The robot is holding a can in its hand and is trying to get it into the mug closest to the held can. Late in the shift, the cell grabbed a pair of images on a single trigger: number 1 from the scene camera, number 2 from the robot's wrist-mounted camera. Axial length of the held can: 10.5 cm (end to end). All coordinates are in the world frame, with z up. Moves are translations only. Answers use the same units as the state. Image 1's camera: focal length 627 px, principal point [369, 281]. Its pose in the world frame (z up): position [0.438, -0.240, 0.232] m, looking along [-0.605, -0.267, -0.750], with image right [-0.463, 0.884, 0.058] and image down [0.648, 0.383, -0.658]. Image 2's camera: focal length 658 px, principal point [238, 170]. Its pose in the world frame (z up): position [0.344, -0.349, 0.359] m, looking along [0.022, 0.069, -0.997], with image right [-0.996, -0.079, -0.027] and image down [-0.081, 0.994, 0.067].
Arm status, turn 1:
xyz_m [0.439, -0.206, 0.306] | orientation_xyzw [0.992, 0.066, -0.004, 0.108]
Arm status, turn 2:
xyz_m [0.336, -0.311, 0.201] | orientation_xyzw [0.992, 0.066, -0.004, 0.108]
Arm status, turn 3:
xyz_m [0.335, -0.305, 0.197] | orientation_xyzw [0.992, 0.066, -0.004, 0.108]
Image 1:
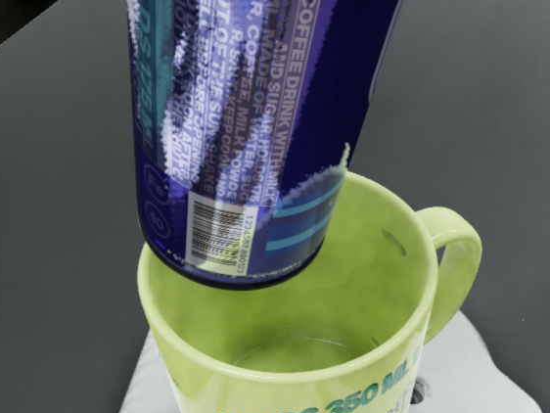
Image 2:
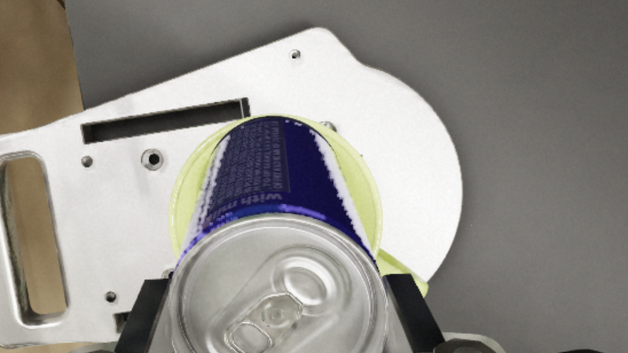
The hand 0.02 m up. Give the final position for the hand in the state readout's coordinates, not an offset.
[0.335, -0.305, 0.217]
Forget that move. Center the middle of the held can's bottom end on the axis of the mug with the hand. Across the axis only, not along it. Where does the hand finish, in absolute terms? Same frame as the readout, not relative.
[0.333, -0.288, 0.197]
